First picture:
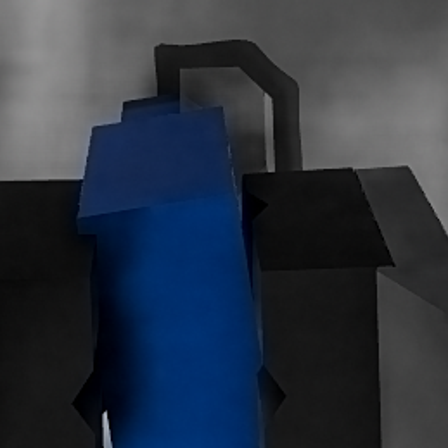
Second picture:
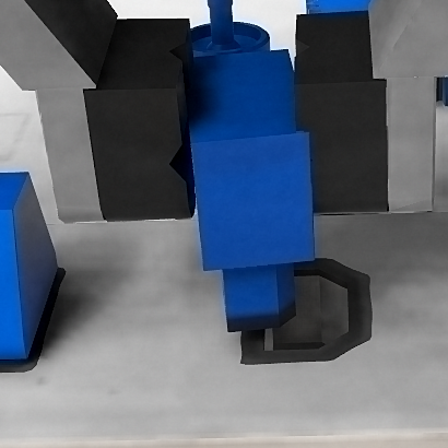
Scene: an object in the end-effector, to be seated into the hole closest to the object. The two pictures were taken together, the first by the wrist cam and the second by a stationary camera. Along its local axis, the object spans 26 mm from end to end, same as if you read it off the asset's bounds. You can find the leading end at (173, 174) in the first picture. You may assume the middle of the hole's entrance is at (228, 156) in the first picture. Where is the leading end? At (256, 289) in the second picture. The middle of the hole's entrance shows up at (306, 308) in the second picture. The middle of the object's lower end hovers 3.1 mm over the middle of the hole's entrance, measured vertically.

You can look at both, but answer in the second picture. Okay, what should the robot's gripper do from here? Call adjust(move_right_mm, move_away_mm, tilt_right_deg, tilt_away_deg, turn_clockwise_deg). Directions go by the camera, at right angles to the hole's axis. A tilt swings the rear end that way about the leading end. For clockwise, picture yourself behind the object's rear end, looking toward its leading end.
adjust(5.9, 0.0, 0, 4, 0)

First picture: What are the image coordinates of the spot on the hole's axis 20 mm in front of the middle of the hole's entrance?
(243, 251)

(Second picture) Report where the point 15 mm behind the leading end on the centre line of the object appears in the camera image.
(248, 180)

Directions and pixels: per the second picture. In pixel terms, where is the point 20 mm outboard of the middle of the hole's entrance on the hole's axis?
(299, 158)

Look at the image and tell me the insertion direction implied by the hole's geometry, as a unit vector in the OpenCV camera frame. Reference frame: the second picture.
[0.04, 0.86, 0.52]

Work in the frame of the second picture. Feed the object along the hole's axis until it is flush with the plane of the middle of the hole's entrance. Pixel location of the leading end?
(258, 311)

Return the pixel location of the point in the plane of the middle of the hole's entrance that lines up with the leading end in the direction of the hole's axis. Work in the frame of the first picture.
(173, 161)

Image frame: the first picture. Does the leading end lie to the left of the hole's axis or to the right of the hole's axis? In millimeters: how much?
6 mm left

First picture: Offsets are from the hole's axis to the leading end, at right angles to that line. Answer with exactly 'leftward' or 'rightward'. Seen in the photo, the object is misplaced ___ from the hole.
leftward
